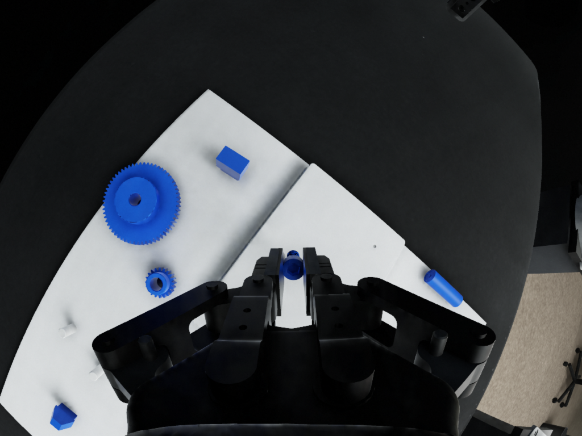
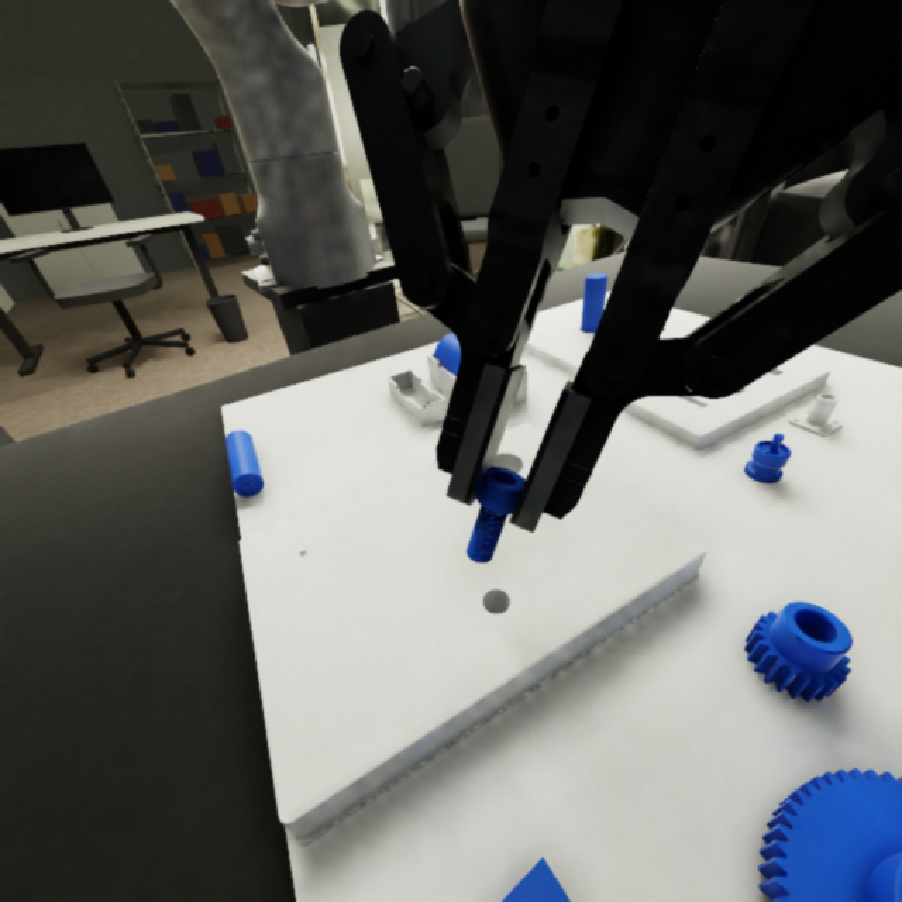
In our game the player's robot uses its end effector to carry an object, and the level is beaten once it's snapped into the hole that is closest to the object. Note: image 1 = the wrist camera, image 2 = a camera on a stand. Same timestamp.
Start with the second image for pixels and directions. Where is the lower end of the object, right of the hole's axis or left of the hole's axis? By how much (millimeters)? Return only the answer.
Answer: Left, 4.6 mm
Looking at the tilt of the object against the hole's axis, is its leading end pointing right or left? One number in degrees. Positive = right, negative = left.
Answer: -18
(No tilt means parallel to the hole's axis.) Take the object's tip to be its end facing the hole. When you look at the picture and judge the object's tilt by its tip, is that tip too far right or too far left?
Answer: The tip is too far left.
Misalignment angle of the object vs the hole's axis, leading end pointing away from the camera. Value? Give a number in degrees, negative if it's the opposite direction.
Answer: -10
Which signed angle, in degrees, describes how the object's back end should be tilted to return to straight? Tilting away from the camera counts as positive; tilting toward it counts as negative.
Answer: -10°
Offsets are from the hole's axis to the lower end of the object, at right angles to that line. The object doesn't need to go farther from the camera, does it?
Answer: No, it doesn't.
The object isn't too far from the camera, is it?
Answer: Yes, it is.
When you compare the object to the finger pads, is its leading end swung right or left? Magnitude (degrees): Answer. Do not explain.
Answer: Right, 1 degree
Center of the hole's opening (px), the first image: (279, 257)
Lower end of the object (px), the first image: (293, 256)
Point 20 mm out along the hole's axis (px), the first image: (285, 256)
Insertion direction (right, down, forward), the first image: [-0.23, 0.15, 0.96]
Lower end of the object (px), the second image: (478, 554)
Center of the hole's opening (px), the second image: (496, 601)
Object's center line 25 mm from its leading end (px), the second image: (501, 487)
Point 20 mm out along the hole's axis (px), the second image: (494, 563)
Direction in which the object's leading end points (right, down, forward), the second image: [-0.23, 0.87, 0.44]
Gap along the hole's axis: 22.2 mm
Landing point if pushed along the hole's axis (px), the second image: (482, 597)
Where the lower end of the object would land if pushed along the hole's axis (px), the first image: (285, 256)
